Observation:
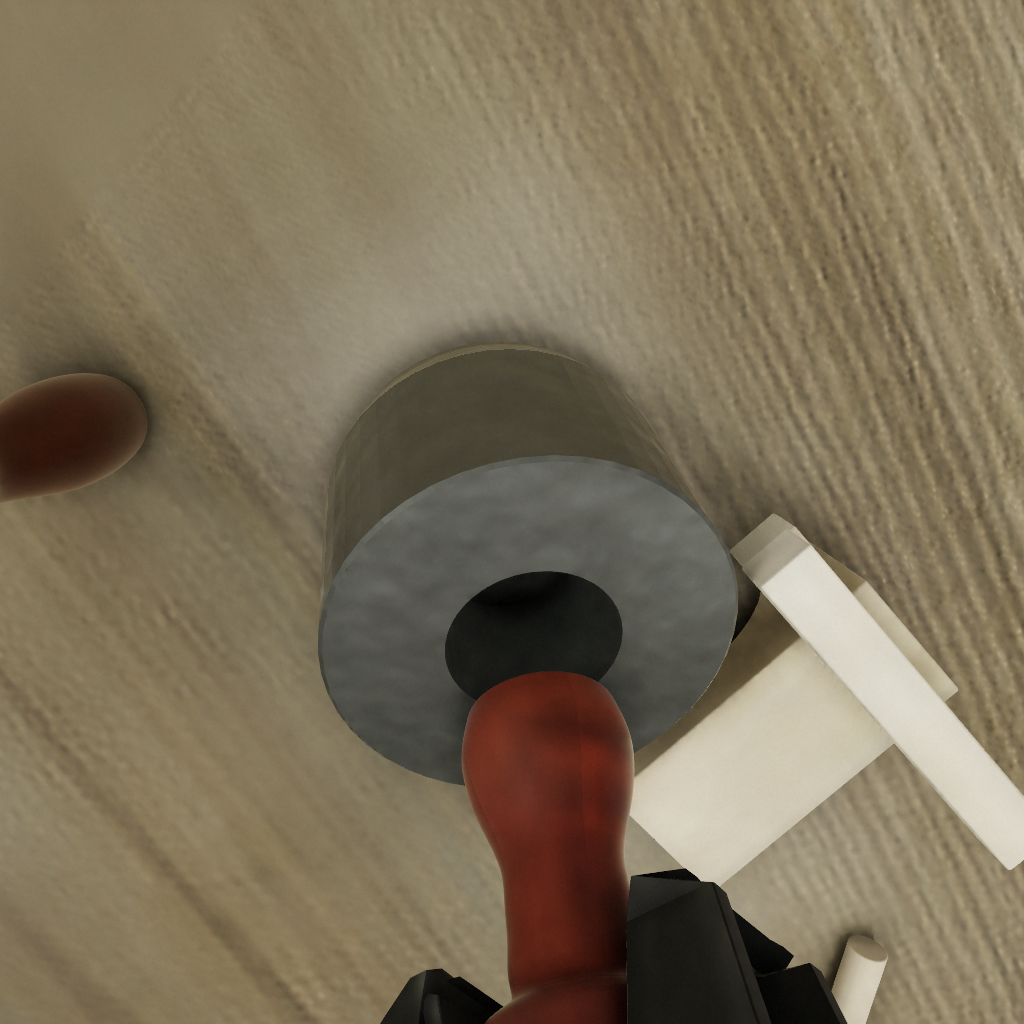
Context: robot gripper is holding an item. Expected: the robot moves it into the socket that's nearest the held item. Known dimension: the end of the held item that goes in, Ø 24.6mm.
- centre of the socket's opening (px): [534, 644]
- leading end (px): [541, 716]
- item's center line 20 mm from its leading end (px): [559, 841]
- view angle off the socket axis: 42 deg
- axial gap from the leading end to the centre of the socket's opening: 5.7 mm
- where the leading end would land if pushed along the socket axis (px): [534, 689]
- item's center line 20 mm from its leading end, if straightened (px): [568, 826]
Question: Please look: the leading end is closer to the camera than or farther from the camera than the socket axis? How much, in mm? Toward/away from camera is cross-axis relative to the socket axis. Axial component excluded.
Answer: 9.0 mm farther
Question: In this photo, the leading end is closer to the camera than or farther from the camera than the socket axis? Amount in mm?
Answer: 9.0 mm farther
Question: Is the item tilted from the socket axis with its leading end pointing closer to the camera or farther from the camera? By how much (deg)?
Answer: 8 deg closer
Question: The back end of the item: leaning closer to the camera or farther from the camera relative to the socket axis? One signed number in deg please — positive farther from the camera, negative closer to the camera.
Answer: +8
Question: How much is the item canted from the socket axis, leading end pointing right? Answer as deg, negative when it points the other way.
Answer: +5
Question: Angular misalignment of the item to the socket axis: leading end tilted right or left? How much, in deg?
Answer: 5 deg right
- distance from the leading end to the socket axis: 9.2 mm
